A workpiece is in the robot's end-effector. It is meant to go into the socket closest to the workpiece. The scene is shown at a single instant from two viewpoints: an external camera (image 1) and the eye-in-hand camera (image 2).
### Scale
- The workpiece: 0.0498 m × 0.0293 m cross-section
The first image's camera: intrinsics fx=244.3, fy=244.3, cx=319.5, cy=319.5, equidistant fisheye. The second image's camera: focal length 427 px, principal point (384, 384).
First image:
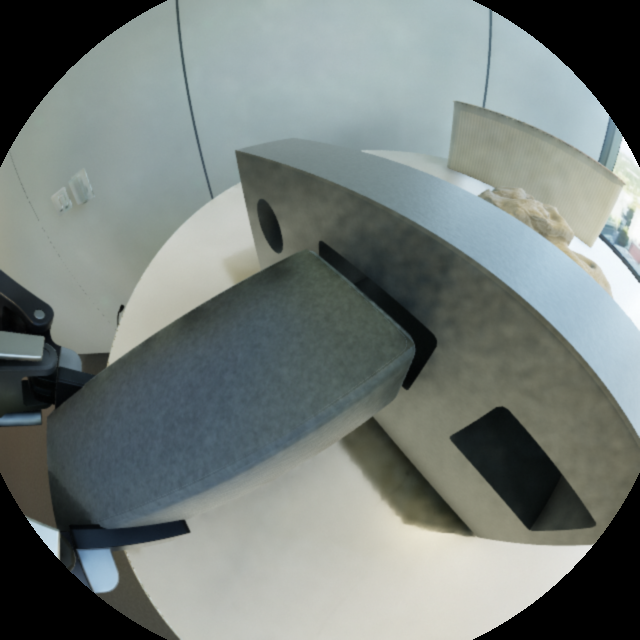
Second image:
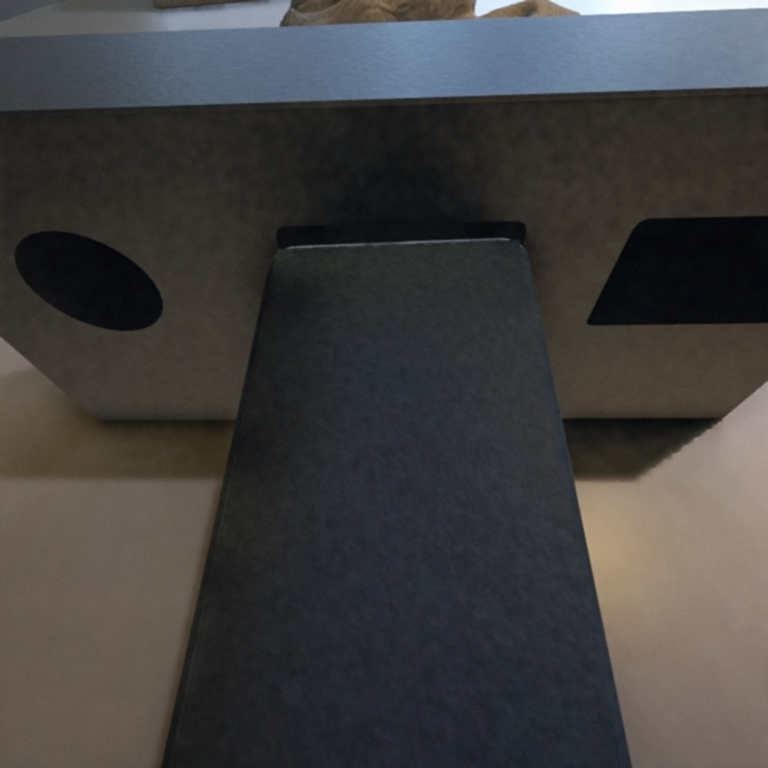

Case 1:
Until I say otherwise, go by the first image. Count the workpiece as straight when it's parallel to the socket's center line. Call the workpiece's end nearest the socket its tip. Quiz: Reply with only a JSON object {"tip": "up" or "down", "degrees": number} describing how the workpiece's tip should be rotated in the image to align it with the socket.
{"tip": "down", "degrees": 2}

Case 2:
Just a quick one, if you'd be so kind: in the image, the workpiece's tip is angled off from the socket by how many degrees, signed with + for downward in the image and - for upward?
-2°

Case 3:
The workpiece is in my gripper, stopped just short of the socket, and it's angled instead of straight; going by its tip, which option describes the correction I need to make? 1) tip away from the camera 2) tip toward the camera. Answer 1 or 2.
1

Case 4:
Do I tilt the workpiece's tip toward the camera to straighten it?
No.

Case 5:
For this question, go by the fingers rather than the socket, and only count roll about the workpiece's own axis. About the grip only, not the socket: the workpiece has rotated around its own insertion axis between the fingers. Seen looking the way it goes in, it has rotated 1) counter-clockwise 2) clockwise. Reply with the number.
1

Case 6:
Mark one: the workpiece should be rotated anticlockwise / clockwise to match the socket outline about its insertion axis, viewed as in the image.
clockwise

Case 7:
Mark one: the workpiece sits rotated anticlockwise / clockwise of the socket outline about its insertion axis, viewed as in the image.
anticlockwise

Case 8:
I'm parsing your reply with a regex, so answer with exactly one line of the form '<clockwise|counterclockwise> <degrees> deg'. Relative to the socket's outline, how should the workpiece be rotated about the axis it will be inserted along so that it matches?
clockwise 2 deg
